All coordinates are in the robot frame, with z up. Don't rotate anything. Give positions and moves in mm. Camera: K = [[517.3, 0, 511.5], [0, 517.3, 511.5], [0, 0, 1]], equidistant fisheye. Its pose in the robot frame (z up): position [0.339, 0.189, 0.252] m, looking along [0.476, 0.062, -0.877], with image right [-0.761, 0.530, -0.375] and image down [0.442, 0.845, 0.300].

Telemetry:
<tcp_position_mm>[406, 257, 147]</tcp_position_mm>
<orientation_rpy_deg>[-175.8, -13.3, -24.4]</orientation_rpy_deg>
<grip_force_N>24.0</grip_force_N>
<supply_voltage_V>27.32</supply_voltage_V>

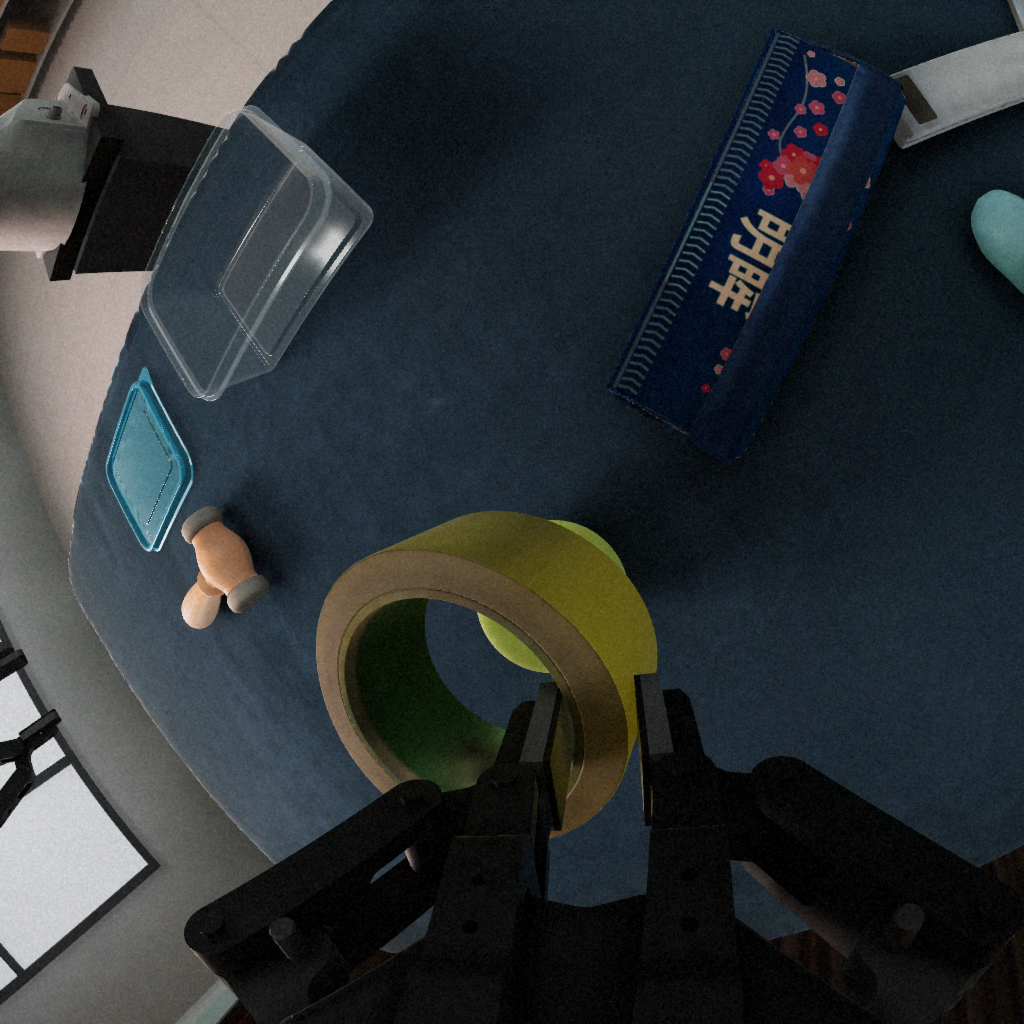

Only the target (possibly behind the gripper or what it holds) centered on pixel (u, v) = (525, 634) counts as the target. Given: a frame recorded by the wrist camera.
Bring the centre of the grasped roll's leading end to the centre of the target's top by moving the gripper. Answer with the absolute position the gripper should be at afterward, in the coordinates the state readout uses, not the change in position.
[403, 256, 139]

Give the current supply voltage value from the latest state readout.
27.32 V
